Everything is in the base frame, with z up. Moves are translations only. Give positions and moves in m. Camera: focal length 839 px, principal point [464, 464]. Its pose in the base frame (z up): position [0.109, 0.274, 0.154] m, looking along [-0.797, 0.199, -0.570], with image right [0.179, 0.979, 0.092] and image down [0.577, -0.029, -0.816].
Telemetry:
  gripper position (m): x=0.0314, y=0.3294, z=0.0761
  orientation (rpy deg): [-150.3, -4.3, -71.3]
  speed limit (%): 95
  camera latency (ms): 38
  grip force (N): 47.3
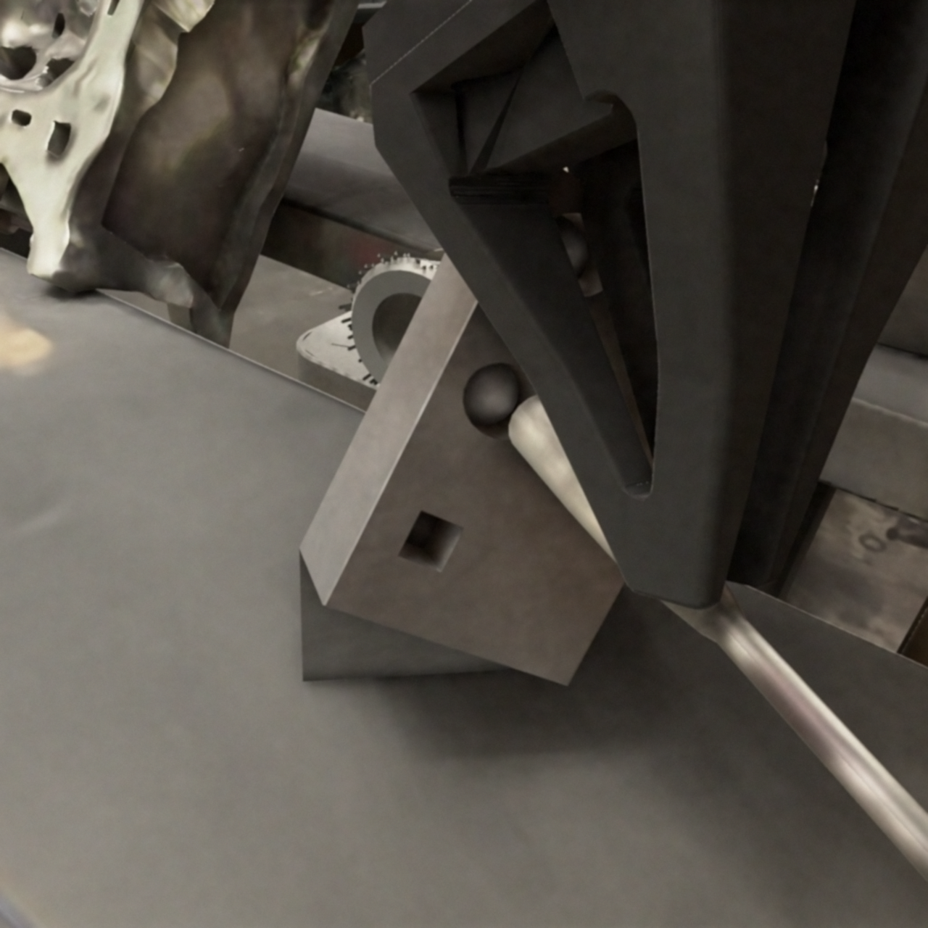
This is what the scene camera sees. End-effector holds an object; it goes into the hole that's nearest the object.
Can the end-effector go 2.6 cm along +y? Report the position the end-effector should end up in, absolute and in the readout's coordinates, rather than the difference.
x=0.0314, y=0.3554, z=0.0761
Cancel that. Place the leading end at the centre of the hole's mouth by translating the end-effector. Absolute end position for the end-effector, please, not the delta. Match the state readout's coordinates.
x=0.0278, y=0.3231, z=0.0781
